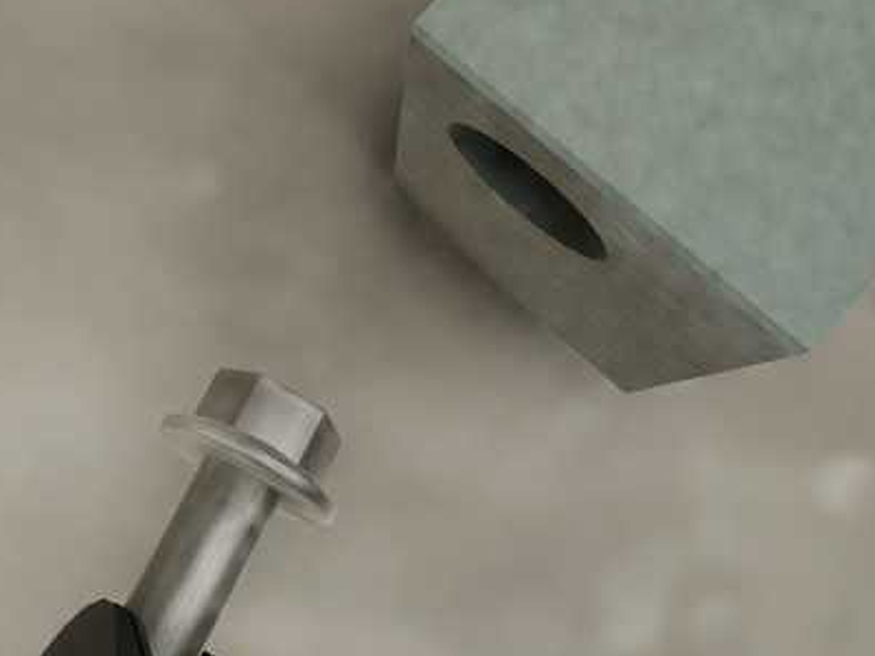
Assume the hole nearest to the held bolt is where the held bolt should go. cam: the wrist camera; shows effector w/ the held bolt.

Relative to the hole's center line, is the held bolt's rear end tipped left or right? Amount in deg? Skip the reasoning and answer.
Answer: right, 13 degrees
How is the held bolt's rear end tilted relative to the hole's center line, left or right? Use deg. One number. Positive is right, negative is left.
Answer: 13
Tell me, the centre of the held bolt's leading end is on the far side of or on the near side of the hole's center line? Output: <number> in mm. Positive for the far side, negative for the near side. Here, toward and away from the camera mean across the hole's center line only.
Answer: -4
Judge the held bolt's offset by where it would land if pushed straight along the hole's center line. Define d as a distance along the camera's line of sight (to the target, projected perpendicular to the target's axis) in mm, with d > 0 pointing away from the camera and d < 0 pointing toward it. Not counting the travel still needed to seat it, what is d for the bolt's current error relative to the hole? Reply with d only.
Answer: -4
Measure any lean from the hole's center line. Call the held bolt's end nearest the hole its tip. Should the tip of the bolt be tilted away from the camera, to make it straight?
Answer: No
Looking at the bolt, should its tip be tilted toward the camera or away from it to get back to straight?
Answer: toward
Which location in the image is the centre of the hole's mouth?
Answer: (525, 192)
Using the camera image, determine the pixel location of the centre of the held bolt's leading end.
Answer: (283, 400)
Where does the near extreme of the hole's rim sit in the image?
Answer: (542, 175)
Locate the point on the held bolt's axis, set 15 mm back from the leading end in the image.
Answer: (164, 618)
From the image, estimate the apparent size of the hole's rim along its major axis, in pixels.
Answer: 207 px
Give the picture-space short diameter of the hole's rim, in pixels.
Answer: 44 px
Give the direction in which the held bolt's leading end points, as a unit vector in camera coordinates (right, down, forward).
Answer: [0.48, -0.81, 0.34]
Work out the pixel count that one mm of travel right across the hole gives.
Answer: 15.3
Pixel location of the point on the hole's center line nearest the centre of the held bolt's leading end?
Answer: (313, 427)
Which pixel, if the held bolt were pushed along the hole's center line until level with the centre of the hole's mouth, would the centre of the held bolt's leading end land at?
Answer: (503, 157)
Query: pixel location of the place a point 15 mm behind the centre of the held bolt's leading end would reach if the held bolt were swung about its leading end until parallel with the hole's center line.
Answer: (120, 580)
